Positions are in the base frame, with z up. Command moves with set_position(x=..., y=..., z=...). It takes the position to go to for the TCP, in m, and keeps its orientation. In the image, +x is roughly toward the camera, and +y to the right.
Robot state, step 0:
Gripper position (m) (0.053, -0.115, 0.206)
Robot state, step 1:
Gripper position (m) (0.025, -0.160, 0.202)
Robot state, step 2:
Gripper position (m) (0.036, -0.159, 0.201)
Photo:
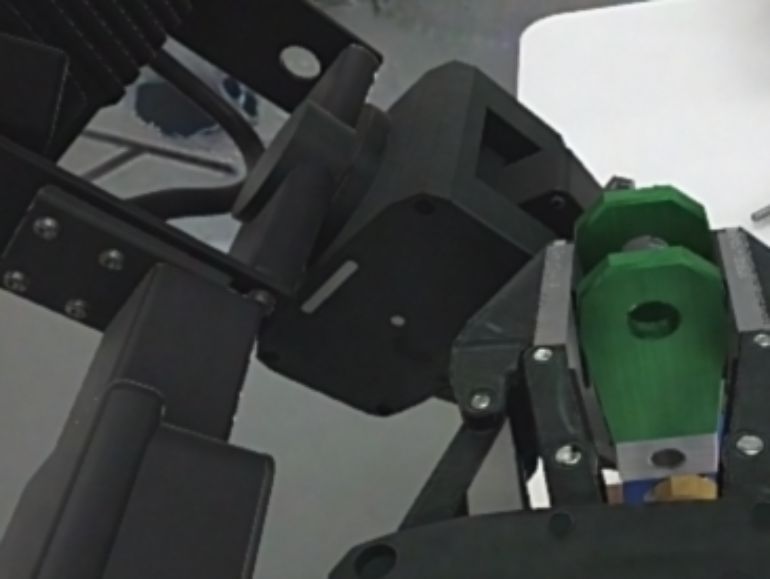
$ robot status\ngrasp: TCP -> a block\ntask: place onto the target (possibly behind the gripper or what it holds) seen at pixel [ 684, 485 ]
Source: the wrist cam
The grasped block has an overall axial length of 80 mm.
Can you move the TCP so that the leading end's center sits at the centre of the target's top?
set_position(x=0.032, y=-0.155, z=0.175)

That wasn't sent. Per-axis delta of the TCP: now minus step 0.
(-0.017, -0.044, -0.005)
